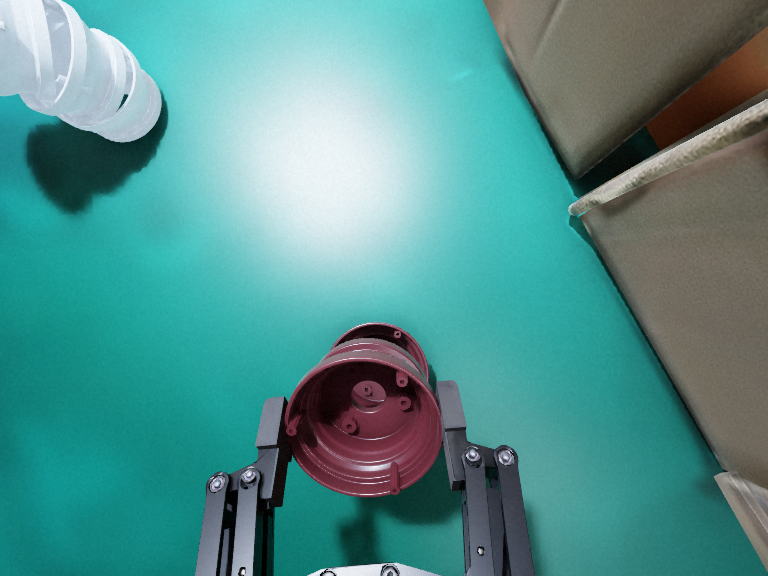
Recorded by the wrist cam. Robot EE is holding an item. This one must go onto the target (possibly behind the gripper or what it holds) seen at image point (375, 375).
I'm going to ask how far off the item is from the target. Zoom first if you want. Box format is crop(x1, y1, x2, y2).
crop(280, 260, 490, 470)
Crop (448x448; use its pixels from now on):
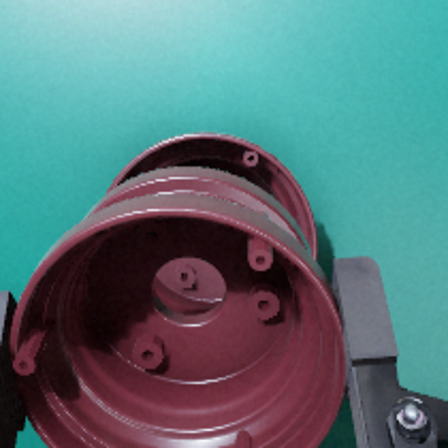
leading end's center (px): (190, 282)
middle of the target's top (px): (204, 245)
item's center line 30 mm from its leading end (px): (175, 375)
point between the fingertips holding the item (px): (177, 318)
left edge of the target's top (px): (91, 244)
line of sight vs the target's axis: 13°
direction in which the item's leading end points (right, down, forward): [0.04, -0.23, 0.97]
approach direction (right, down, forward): [0.04, 0.04, 1.00]
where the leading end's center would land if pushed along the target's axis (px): (202, 245)
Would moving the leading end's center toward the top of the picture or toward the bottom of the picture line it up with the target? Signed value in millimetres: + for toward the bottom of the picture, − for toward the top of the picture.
0.2
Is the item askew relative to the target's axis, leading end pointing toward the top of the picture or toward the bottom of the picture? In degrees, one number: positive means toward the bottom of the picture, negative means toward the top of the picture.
-16
